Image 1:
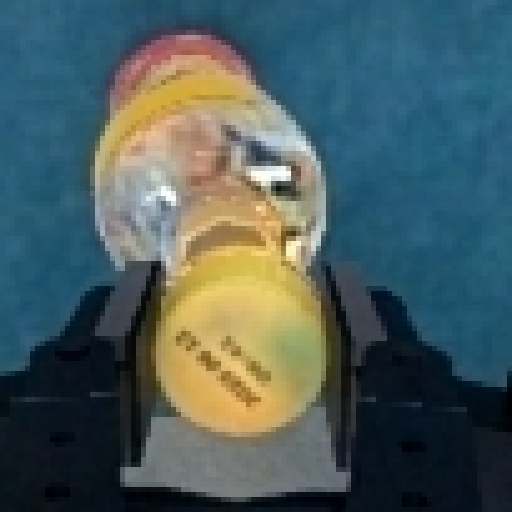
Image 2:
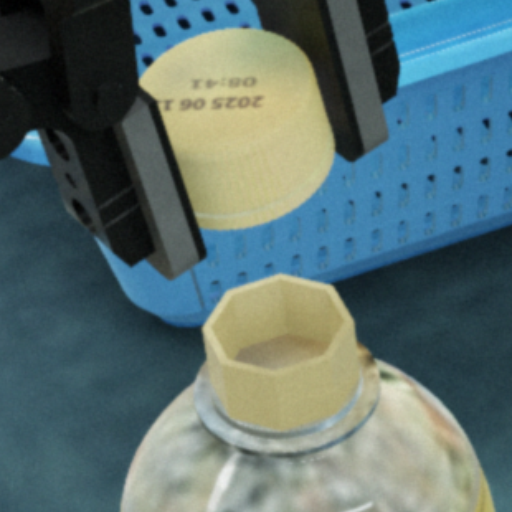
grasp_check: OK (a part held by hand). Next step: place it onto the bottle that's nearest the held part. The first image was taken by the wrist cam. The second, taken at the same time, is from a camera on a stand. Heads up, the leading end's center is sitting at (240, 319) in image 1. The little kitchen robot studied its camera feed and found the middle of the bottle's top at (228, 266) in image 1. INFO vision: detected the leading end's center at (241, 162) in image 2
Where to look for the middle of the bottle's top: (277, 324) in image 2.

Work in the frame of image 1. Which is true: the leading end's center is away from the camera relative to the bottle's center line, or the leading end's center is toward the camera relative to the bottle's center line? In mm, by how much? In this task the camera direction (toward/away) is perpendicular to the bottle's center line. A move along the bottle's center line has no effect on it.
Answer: Toward, 2.9 mm

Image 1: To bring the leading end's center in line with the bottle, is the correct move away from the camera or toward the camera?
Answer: Away

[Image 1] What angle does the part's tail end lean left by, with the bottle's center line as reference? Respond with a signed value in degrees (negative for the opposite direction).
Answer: 7

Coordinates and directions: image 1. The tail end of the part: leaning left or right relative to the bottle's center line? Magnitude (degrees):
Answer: Left, 7 degrees

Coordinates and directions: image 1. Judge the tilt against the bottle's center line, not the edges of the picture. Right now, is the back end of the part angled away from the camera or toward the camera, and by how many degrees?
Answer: Toward the camera, 2 degrees

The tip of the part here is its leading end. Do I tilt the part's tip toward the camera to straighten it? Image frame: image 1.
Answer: Yes.
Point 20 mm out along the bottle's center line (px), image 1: (237, 302)
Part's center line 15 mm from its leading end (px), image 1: (240, 357)
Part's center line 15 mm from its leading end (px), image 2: (222, 96)
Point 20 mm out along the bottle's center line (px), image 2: (265, 235)
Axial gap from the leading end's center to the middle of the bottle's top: 34.4 mm
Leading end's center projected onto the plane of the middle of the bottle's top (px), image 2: (264, 317)
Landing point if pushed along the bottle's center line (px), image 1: (224, 255)
